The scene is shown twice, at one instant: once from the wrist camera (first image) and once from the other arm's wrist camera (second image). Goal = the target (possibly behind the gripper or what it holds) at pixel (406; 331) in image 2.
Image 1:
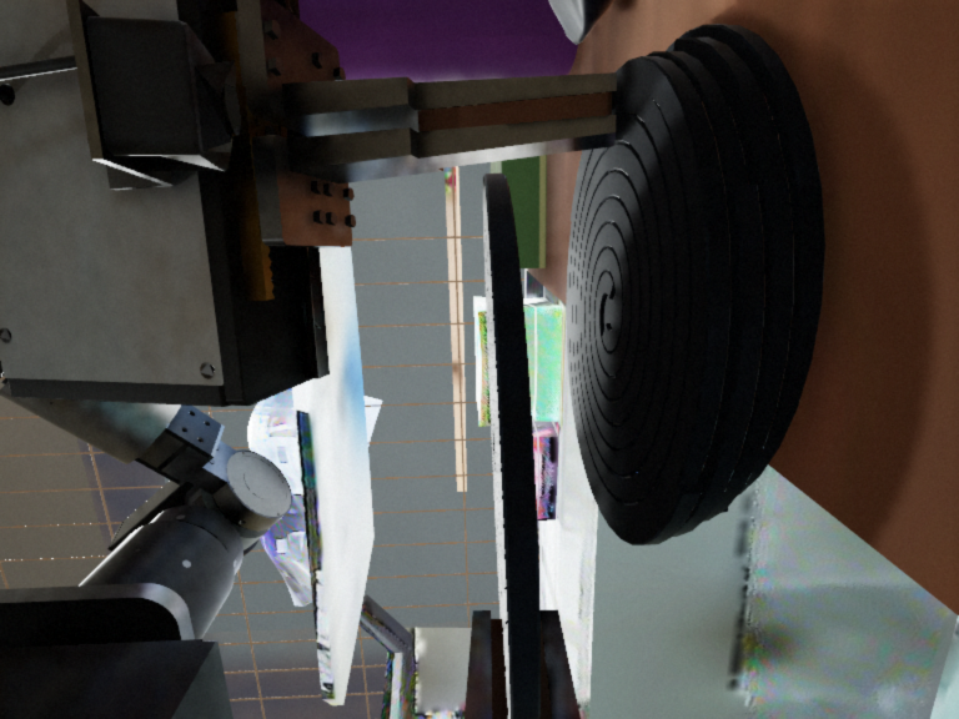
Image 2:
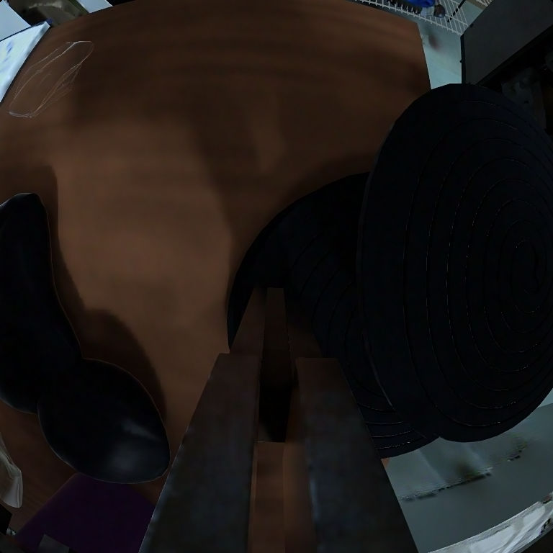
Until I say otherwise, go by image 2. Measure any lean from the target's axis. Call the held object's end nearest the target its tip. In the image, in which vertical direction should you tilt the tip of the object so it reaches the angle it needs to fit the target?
Down
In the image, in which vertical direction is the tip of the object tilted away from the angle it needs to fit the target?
Up
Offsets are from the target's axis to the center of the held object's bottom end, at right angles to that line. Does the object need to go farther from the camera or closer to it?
Closer to the camera, by 24.7 mm.
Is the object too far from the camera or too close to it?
Too far from the camera, by 24.7 mm.
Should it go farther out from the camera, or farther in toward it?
Farther in toward the camera, 24.7 mm.
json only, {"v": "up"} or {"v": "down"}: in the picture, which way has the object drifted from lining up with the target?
{"v": "up"}
